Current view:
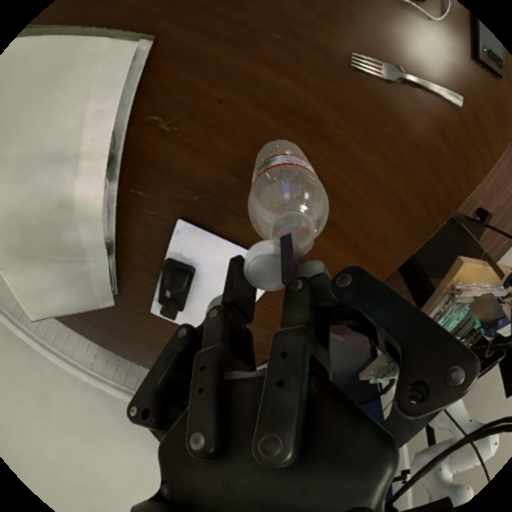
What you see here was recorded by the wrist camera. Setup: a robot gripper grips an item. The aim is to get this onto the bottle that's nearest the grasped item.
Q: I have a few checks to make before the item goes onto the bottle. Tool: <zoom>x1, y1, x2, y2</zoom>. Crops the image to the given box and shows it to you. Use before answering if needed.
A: <zoom>200, 180, 330, 310</zoom>
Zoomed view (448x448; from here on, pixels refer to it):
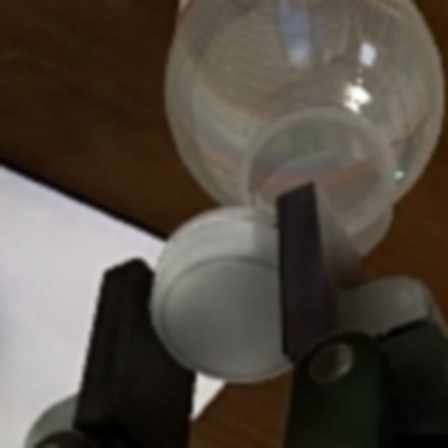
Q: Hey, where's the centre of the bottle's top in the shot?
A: [323, 213]
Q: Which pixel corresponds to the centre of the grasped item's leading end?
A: [240, 280]
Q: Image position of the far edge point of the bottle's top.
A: [324, 268]
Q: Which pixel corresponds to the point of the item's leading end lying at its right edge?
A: [324, 277]
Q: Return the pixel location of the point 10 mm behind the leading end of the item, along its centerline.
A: [236, 314]
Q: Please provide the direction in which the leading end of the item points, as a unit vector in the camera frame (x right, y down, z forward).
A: [0.12, -0.53, 0.84]
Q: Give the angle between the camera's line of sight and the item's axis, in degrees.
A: 33.6°
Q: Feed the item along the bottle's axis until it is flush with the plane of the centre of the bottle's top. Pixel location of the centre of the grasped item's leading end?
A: [240, 251]
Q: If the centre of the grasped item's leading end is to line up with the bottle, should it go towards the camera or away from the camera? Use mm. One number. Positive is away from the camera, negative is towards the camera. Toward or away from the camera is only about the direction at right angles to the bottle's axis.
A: -7.3
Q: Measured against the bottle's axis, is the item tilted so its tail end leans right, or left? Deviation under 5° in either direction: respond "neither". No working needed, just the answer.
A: neither
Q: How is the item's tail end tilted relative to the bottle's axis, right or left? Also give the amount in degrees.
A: Left, 2.8°
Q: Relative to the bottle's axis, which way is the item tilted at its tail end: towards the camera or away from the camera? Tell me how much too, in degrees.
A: Towards, 6.5°
